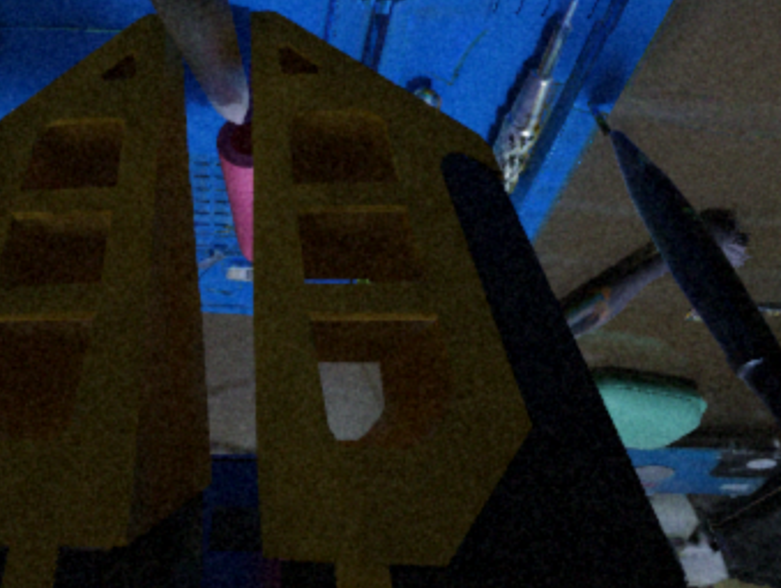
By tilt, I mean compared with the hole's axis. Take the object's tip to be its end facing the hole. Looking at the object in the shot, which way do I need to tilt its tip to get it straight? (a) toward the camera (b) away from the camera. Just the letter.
a
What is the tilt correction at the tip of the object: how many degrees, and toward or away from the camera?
32° toward the camera
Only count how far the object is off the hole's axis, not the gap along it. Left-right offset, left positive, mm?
2.0 mm
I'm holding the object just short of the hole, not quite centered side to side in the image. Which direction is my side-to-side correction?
Rightward.
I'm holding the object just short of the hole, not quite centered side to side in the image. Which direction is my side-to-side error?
Leftward.
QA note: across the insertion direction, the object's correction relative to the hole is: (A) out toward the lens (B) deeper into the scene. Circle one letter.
A
